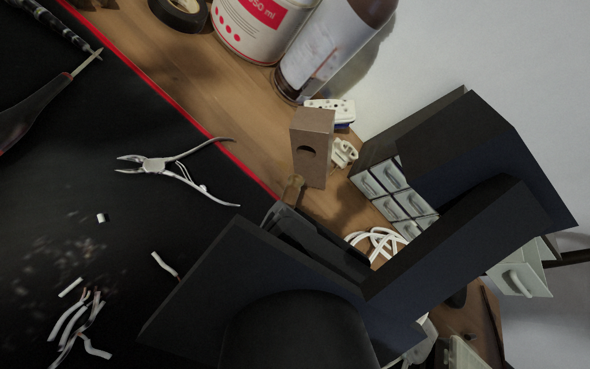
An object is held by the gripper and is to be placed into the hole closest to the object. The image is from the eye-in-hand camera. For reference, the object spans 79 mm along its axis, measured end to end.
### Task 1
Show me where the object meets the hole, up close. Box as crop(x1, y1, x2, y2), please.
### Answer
crop(280, 120, 380, 220)
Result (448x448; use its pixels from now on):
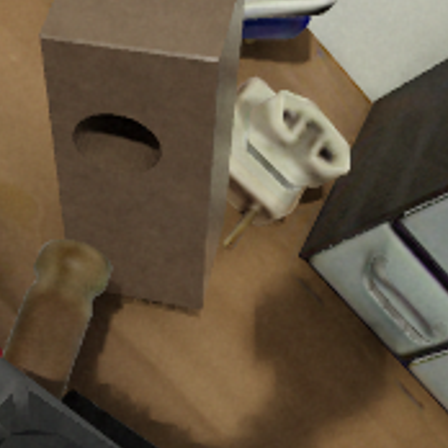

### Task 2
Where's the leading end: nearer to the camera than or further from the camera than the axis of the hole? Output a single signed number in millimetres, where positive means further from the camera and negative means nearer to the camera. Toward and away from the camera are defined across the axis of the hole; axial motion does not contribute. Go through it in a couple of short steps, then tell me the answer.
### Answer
Leading end at (77, 257), hole at (116, 144)
Gap along the axis ≈ 34.0 mm
Pushed straight in, it lands at (118, 137)
Its miss has a component of 7.9 px nearer to the camera
Scale that way ≈ 2.98 px/mm
Offset = 7.9 / 2.98 = 2.7 mm
Answer: -2.7

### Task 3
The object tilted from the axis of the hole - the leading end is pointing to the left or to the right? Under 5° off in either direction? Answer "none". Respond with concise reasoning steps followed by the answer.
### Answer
Leading end at (77, 257)
20 mm back along its center line: (49, 338)
If it were straight, that would be at (49, 338)
The difference has a component of 0.2 px to the right
At about 5.19 px/mm, that's 0.2 / 5.19 = 0.0 mm
Its rear end leans asin(0.0 / 20) = 0° that way
Answer: none

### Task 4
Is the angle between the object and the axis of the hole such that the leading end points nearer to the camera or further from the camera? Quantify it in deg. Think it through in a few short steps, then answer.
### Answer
If it were straight, the object would be seen about 56° from end-on
It's seen about 55° from end-on
Its rear end leans 56 - 55 = 1° nearer to the camera, so its leading end points further from the camera
Answer: 1° further

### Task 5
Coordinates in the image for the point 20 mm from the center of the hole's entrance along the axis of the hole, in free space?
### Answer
(93, 212)

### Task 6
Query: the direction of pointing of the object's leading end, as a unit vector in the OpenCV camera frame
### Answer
[0.27, -0.80, 0.54]
